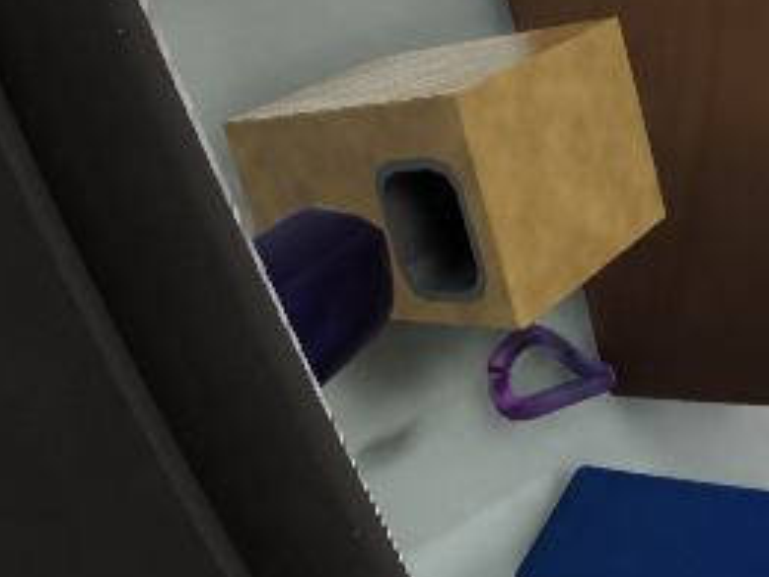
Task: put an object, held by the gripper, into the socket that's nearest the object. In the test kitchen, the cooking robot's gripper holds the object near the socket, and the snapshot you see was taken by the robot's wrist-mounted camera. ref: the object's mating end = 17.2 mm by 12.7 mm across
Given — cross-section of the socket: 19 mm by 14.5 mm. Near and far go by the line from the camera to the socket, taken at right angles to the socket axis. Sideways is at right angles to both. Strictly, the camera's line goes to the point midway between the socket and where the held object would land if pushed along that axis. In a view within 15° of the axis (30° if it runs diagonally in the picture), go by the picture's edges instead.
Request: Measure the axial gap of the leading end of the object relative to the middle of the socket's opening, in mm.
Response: 22 mm
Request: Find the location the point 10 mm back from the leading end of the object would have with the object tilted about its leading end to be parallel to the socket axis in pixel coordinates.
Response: (301, 286)
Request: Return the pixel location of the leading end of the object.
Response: (360, 253)
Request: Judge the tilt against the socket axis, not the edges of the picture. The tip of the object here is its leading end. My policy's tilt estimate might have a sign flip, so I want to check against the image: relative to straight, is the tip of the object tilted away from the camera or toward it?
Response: The tip is tilted away from the camera.
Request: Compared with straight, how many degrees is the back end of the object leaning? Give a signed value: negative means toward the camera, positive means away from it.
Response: -4°
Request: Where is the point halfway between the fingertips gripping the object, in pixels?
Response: (126, 462)
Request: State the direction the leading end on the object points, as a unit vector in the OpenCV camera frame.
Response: [0.57, -0.36, 0.74]
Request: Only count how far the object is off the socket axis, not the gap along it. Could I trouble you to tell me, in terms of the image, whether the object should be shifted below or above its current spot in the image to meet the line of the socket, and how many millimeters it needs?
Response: Below, 2 mm
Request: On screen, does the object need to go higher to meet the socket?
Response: No
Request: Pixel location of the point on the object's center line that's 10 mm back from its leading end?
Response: (310, 294)
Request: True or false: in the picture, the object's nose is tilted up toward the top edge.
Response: True
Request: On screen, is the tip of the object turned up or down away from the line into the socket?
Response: up
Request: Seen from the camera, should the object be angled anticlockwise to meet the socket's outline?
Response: Yes
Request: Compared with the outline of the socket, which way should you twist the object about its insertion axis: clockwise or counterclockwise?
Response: Twist it counterclockwise.
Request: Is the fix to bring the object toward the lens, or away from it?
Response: Away from the lens, 11 mm.
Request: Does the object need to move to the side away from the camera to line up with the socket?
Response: Yes
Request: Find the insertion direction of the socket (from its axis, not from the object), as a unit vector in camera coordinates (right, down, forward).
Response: [0.68, -0.29, 0.67]
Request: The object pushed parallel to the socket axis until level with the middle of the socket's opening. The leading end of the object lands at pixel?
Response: (469, 189)
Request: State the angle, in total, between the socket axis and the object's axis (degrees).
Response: 9°
